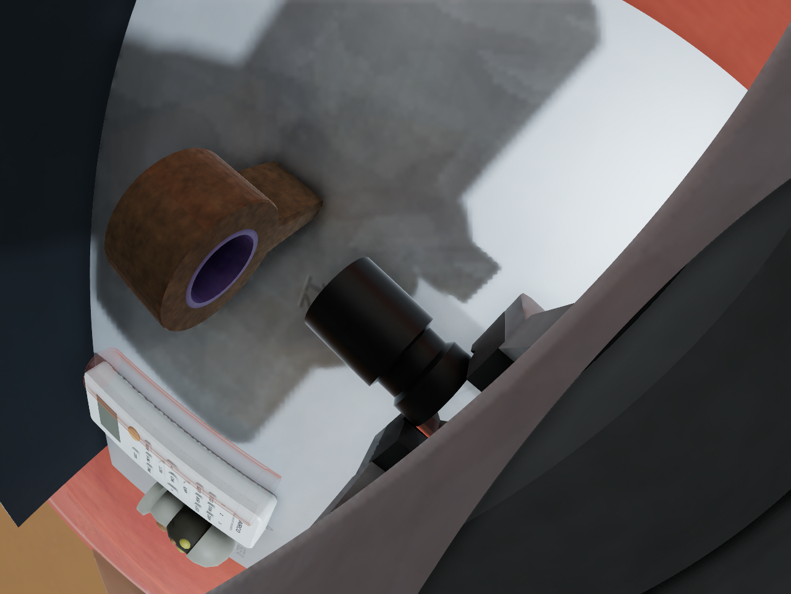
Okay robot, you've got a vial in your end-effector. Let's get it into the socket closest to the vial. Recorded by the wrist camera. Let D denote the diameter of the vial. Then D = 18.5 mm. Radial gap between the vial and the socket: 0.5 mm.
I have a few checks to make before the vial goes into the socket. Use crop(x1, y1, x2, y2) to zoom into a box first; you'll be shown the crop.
crop(90, 80, 480, 470)
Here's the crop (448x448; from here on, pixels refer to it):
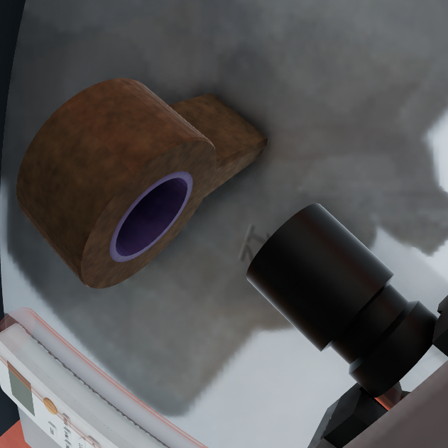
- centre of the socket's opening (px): (152, 217)
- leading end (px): (284, 242)
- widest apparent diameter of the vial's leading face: 104 px
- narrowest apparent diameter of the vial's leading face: 25 px
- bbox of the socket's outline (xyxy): [115, 178, 187, 256]
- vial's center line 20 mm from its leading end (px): (366, 321)
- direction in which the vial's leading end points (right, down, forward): [-0.73, -0.68, 0.12]
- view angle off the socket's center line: 67 degrees
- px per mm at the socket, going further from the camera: 1.9
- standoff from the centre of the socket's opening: 23.6 mm
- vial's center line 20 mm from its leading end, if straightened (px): (370, 315)
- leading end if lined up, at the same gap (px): (240, 298)
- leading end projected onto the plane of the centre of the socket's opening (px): (190, 161)
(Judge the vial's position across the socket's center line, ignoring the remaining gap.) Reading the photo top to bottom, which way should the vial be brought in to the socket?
Toward the bottom
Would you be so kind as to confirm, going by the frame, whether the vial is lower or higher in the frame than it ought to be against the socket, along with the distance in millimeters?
Higher, 12.9 mm
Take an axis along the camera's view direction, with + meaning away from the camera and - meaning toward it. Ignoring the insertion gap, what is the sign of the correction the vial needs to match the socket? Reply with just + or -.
+
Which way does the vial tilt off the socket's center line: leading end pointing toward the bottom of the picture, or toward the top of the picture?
up
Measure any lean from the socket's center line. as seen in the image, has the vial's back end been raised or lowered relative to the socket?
it's been lowered.
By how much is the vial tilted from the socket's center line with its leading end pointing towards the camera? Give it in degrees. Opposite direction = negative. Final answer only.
-6
